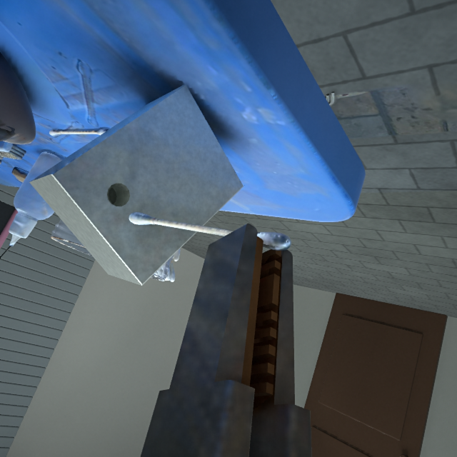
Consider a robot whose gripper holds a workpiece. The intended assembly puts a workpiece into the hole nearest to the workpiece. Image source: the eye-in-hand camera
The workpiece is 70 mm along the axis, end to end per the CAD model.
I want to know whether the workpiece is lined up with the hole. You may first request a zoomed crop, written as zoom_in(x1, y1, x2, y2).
zoom_in(100, 160, 200, 260)
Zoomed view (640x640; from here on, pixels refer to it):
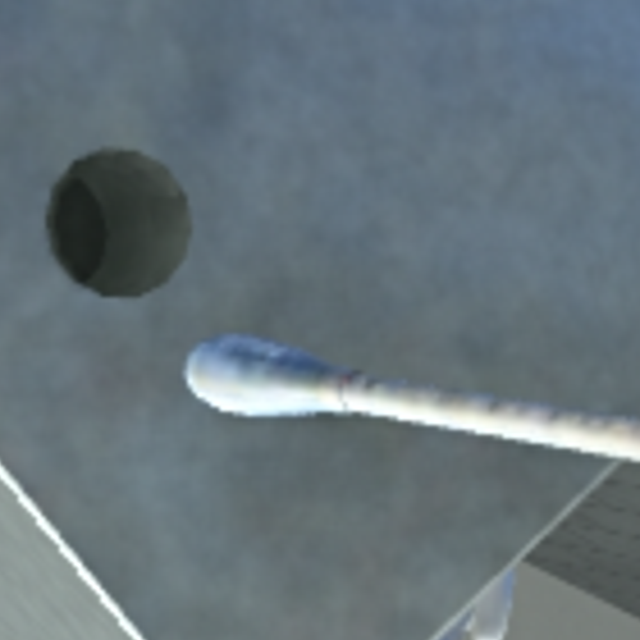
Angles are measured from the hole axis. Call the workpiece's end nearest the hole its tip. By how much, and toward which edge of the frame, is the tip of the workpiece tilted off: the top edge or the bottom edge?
6° toward the top edge
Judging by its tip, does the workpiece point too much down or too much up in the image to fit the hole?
up
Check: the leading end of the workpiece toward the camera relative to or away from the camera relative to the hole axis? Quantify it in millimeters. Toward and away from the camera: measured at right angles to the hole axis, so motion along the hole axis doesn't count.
away, 3 mm
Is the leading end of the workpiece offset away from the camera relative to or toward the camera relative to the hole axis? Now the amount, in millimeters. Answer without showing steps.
away, 3 mm
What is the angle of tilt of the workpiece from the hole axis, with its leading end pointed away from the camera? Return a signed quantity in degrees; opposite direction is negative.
-9
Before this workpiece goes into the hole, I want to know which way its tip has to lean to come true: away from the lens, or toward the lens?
Away from the lens
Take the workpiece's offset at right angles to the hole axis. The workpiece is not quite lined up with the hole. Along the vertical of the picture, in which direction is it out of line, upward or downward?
Downward
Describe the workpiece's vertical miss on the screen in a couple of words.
Too far down
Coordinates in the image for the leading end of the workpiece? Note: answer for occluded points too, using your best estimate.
(202, 366)
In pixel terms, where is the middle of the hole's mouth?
(120, 223)
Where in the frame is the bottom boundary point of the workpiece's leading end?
(203, 399)
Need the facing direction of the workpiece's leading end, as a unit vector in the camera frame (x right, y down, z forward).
[-0.74, -0.12, 0.66]
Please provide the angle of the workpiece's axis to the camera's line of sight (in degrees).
34 deg
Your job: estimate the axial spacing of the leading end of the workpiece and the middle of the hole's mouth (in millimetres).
4 mm
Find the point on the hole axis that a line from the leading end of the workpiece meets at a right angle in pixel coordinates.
(147, 220)
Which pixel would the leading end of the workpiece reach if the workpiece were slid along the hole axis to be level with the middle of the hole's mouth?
(174, 366)
